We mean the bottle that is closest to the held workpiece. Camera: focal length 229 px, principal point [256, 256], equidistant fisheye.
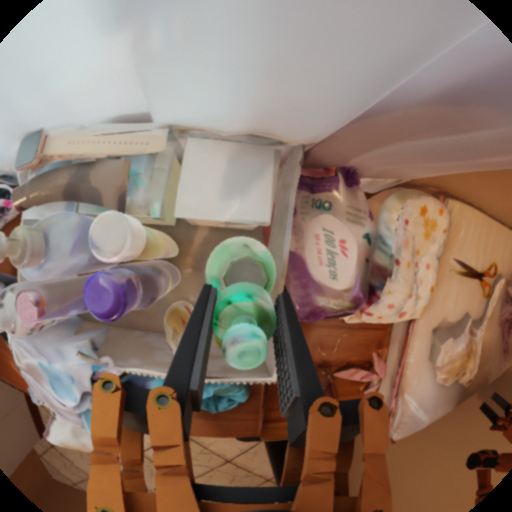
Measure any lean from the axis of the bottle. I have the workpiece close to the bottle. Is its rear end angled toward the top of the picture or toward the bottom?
Bottom
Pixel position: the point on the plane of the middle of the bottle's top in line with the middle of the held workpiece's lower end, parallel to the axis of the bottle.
[243, 306]
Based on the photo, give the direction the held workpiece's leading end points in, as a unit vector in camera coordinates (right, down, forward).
[-0.05, -0.25, 0.97]
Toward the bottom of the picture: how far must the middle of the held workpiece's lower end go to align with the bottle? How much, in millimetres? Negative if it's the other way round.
-16
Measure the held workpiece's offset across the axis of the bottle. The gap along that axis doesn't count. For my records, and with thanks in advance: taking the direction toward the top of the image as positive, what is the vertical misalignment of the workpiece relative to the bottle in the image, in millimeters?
-16 mm
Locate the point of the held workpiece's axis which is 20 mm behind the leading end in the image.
[244, 327]
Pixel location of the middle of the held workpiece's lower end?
[244, 309]
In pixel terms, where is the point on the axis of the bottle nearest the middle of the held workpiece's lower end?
[248, 280]
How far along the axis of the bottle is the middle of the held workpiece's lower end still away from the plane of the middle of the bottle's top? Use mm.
Can't tell exactly when looking along the axis: about 2 to 17 mm. A look from the side would settle it.
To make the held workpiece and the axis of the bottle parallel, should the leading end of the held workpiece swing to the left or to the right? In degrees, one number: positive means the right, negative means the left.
-6
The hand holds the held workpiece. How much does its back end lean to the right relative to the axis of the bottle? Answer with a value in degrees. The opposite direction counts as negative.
-6
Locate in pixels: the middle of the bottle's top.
[246, 279]
